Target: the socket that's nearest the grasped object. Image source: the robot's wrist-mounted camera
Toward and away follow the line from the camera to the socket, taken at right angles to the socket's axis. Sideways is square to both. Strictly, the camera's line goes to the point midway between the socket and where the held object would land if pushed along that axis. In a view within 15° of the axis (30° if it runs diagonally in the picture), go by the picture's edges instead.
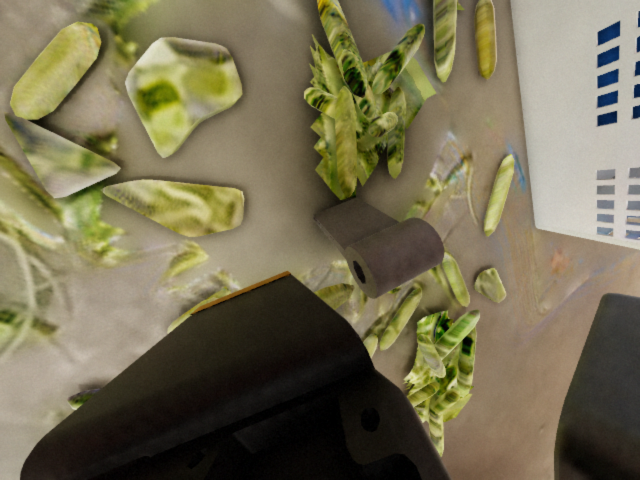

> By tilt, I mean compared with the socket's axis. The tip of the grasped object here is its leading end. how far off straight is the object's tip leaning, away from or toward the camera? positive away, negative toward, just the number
-5°
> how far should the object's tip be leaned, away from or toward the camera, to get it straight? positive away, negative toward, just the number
+5°
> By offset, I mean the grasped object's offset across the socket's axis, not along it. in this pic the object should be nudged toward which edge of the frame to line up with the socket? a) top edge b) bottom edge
a
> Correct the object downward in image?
No
